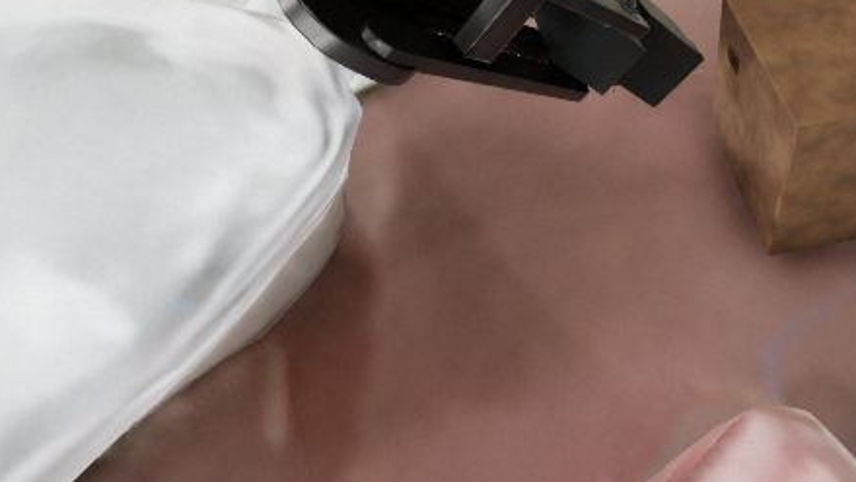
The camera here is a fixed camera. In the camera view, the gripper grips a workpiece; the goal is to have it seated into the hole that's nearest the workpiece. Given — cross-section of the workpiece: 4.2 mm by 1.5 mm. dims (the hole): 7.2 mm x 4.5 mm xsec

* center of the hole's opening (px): (733, 59)
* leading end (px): (701, 65)
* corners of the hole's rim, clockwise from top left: (729, 42), (739, 61), (737, 76), (727, 57)
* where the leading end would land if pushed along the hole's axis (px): (733, 59)

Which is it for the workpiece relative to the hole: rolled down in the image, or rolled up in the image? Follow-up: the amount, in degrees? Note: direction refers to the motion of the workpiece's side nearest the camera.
Unclear from this view: somewhere between 11 degrees up and 38 degrees down. A closer look or another angle would help.

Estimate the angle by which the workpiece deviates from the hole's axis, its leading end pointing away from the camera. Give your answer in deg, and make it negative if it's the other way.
5
